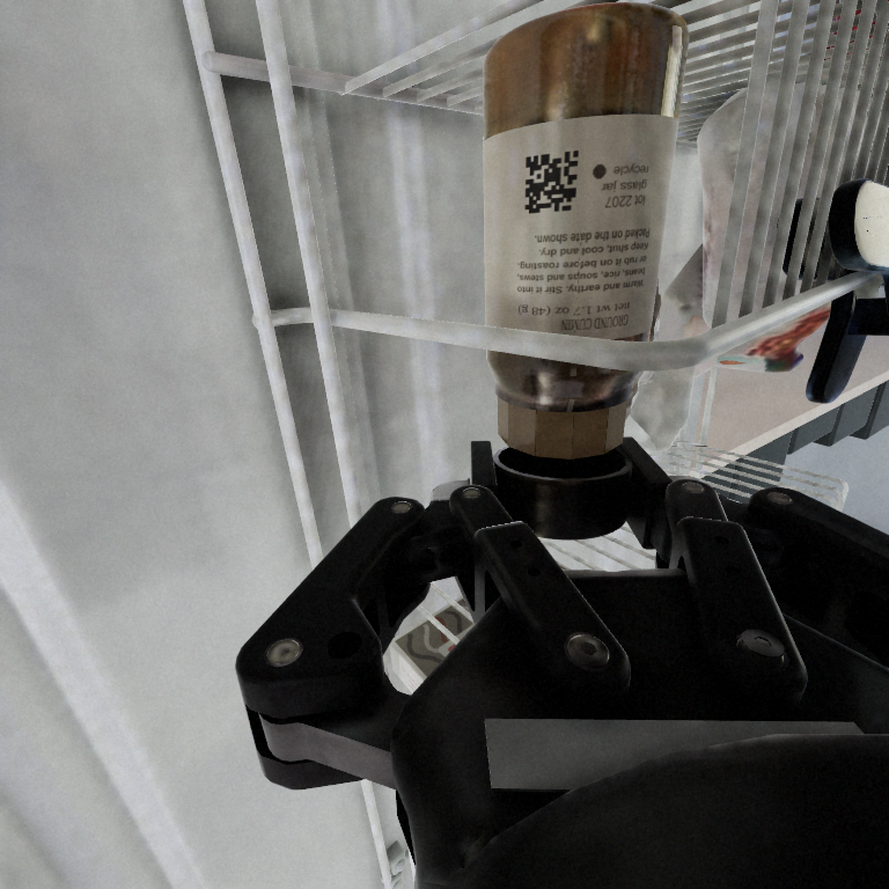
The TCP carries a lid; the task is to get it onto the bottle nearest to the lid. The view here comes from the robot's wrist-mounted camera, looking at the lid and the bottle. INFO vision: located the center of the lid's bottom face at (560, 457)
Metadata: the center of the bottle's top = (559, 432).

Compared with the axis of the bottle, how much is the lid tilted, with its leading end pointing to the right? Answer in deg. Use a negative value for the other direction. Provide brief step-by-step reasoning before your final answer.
Leading end at (560, 457)
10 mm back along its center line: (559, 486)
If it were straight, that would be at (558, 484)
The difference has a component of 0.2 px to the right
At about 3.09 px/mm, that's 0.2 / 3.09 = 0.1 mm
Its rear end leans asin(0.1 / 10) = 1° that way, so its leading end points to the left
Answer: -1
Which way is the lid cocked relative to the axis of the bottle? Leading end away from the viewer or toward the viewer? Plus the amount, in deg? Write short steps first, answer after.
Leading end at (560, 457)
10 mm back along its center line: (559, 486)
If it were straight, that would be at (558, 484)
The difference has a component of 2.2 px toward the viewer
At about 1.47 px/mm, that's 2.2 / 1.47 = 1.5 mm
Its rear end leans asin(1.5 / 10) = 9° that way, so its leading end points away from the viewer
Answer: 9° away
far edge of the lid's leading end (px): (560, 439)
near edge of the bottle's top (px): (558, 459)
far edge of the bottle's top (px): (560, 411)
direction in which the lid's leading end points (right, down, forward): [-0.03, -0.96, -0.27]
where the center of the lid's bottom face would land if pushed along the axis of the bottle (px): (561, 432)
